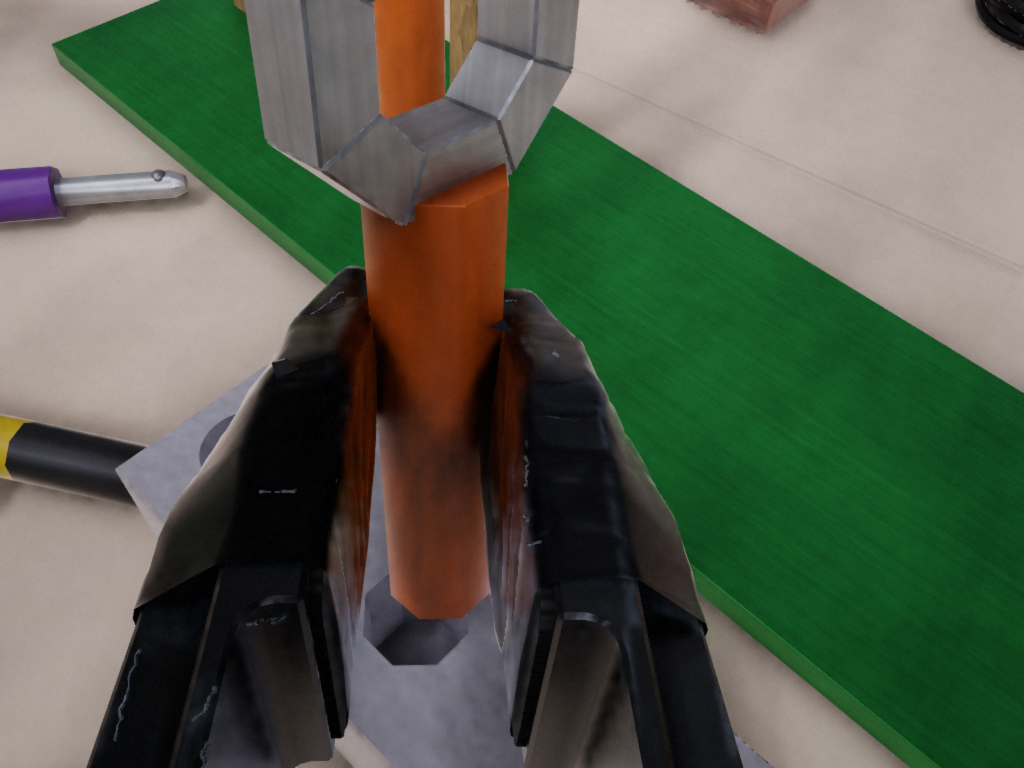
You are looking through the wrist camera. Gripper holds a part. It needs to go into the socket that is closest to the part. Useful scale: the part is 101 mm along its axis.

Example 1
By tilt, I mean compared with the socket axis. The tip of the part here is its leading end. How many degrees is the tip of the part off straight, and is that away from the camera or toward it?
12.9°, toward the camera

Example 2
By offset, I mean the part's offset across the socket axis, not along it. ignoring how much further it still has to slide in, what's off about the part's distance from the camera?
it's too close

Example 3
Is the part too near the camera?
Yes

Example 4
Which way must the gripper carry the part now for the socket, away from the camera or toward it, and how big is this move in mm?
Away from the camera, 1.9 mm.

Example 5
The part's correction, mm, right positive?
-4.3 mm
